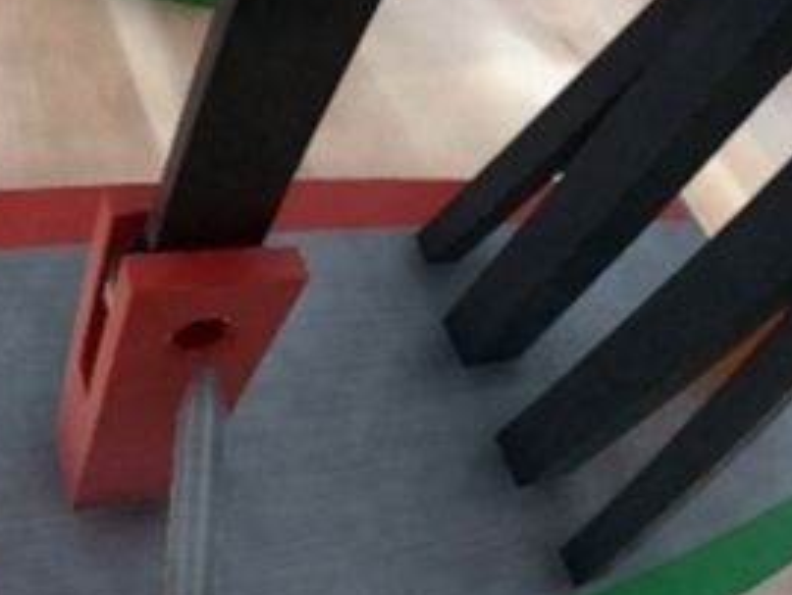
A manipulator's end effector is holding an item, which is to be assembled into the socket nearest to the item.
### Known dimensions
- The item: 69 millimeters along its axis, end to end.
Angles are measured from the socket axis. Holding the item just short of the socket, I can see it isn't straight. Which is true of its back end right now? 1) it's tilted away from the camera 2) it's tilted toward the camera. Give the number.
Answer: 1
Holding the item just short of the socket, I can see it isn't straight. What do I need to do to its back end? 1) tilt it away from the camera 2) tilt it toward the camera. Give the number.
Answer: 2
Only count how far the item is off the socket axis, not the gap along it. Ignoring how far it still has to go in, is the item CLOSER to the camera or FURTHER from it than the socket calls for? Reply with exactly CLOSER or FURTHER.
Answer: FURTHER
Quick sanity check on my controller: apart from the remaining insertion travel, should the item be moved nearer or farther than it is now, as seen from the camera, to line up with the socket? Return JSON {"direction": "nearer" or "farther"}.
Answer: {"direction": "nearer"}
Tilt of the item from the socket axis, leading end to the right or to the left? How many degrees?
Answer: right, 21°
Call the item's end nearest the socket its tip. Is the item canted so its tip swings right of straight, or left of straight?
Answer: Right
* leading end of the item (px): (205,368)
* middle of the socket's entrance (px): (201,339)
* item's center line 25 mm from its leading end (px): (191,570)
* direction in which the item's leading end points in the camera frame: [0.04, -0.94, 0.35]
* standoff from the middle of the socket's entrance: 3 mm
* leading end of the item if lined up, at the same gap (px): (207,360)
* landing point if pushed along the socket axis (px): (199,348)
